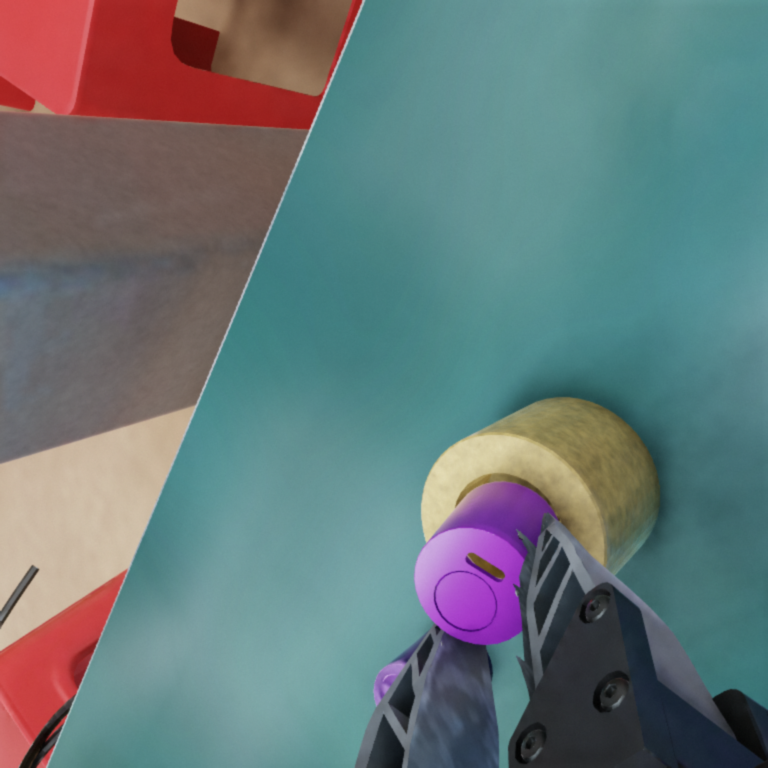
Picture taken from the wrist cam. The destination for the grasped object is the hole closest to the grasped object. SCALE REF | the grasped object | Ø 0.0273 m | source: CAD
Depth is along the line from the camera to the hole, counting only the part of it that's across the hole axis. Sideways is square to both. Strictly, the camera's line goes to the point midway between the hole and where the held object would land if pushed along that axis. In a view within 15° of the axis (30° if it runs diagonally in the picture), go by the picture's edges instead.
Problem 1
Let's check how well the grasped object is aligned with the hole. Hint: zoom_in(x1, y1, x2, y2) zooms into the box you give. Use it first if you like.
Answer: zoom_in(380, 400, 660, 680)
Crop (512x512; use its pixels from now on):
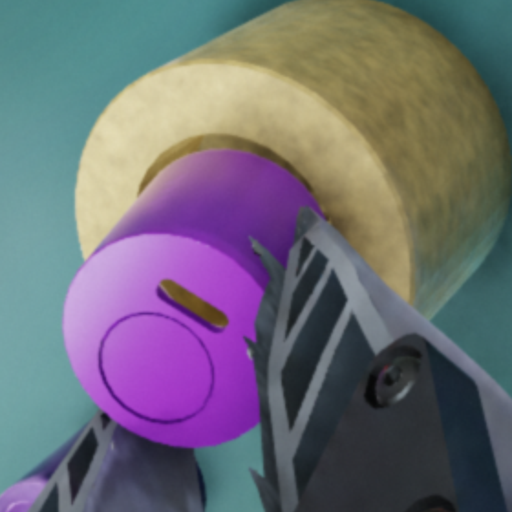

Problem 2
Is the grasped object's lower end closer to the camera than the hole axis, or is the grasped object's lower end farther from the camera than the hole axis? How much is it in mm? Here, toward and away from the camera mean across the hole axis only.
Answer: 3.6 mm closer

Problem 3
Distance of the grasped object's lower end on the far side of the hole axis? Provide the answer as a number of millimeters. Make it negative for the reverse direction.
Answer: -3.6

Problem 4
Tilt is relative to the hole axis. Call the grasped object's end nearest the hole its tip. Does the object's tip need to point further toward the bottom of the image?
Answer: Yes

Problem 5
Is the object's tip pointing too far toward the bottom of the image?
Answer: No

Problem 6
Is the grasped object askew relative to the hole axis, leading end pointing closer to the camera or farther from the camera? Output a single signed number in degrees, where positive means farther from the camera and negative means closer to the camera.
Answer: +9

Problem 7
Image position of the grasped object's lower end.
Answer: (232, 243)

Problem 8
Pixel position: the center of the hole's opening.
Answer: (232, 241)

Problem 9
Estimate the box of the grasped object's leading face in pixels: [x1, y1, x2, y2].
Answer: [135, 148, 333, 337]

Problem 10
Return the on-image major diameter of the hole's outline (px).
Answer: 230

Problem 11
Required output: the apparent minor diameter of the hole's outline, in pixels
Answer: 185

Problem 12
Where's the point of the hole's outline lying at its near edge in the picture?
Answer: (309, 183)

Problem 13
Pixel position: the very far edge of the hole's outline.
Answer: (161, 296)

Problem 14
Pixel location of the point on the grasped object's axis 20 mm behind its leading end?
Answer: (193, 306)

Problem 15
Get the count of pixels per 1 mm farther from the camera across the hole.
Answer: 5.9

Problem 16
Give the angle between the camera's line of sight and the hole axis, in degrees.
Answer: 34

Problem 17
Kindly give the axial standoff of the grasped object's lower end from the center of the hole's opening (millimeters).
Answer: 5.5

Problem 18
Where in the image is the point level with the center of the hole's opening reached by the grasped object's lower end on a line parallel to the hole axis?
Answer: (250, 230)
